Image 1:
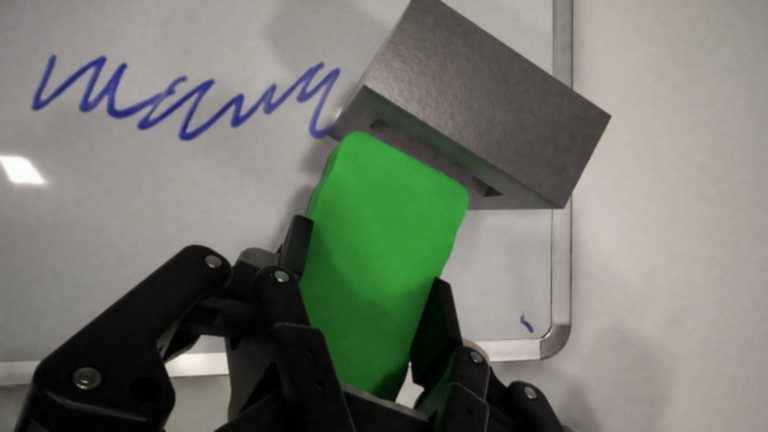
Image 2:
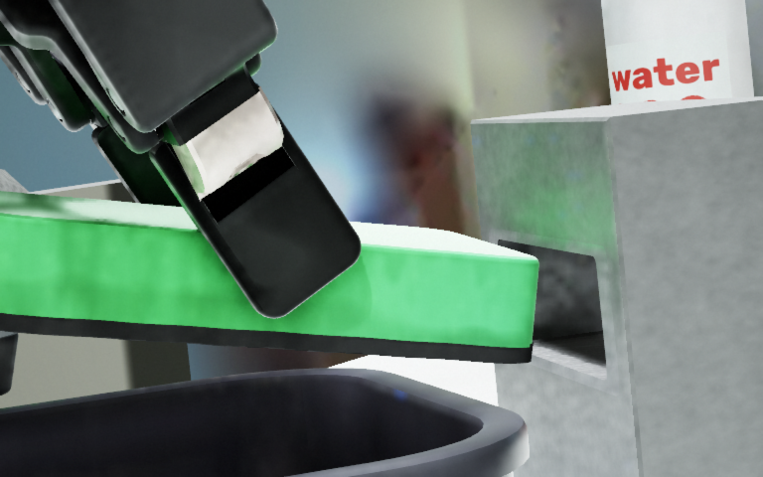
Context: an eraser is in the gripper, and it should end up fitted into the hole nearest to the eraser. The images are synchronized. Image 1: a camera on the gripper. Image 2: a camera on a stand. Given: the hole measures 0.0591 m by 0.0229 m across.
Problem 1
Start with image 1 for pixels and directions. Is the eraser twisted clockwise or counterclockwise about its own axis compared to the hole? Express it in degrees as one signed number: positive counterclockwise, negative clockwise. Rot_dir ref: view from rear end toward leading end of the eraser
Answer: -3
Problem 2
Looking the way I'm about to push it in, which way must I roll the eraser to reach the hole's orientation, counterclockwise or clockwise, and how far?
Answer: Counterclockwise, 3°.
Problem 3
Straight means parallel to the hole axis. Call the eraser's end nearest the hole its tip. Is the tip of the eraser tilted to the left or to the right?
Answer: The tip is tilted to the left.
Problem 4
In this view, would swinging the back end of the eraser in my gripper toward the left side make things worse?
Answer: No
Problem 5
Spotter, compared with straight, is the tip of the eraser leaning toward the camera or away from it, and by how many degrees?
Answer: Away from the camera, 10°
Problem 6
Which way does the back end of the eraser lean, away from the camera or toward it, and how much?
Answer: Toward the camera, 10 degrees.
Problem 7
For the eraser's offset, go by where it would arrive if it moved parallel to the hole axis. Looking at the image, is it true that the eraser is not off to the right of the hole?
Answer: Yes
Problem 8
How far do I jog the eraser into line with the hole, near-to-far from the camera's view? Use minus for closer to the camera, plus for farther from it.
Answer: +4.2 mm
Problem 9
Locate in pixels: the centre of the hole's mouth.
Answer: [435, 160]
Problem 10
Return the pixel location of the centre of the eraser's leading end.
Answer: [405, 162]
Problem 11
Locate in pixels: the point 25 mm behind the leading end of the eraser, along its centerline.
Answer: [383, 218]
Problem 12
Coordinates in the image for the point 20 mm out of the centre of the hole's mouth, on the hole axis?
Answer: [411, 202]
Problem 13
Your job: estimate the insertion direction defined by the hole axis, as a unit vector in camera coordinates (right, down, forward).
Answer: [0.48, -0.87, 0.09]
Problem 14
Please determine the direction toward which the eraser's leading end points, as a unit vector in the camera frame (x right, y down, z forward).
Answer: [0.36, -0.89, 0.27]
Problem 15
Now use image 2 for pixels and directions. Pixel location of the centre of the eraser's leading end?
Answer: [493, 293]
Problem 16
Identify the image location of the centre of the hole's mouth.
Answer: [548, 304]
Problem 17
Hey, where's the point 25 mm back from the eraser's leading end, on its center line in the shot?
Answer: [376, 285]
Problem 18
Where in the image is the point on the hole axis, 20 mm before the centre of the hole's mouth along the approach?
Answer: [450, 318]
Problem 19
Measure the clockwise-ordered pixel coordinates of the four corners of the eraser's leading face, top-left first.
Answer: [455, 231], [549, 259], [536, 363], [445, 324]
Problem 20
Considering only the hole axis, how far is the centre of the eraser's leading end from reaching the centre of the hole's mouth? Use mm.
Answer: 7.6 mm
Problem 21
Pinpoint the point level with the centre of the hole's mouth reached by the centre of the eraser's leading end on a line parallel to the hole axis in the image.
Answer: [529, 289]
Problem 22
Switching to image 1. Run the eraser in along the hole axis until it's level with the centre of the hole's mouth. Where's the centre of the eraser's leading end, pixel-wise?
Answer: [415, 146]
